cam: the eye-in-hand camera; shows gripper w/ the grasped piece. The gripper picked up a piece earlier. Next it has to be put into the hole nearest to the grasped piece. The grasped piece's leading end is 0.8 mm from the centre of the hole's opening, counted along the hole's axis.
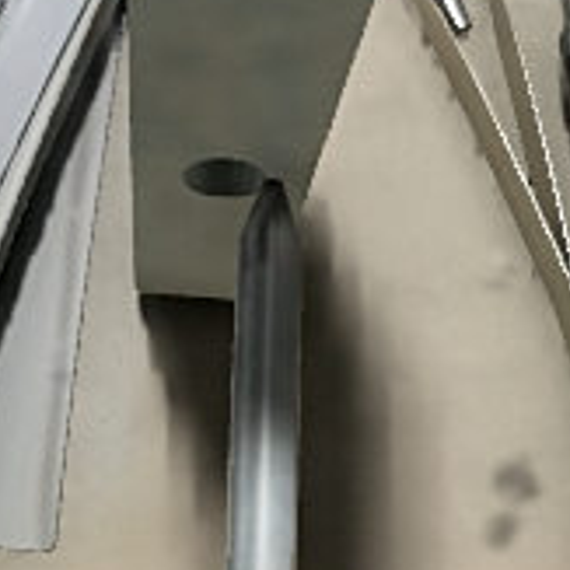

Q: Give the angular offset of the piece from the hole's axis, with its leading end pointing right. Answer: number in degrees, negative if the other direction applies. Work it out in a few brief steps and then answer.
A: Leading end at (272, 177)
30 mm back along its center line: (264, 412)
If it were straight, that would be at (262, 411)
The difference has a component of 2.6 px right
At about 8.79 px/mm, that's 2.6 / 8.79 = 0.3 mm
Its back end leans asin(0.3 / 30) = 1° that way, so its leading end points left
So: -1
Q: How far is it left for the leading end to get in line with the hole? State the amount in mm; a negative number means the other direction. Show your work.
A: Leading end at (272, 177), hole at (224, 179)
Gap along the axis ≈ 0.8 mm
Pushed straight in, it lands at (272, 172)
Its miss has a component of 47.3 px right
Scale that way ≈ 7.88 px/mm
Offset = 47.3 / 7.88 = 6.0 mm
So: 6.0
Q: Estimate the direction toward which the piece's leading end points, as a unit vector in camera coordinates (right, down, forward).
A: [0.03, -0.92, 0.39]
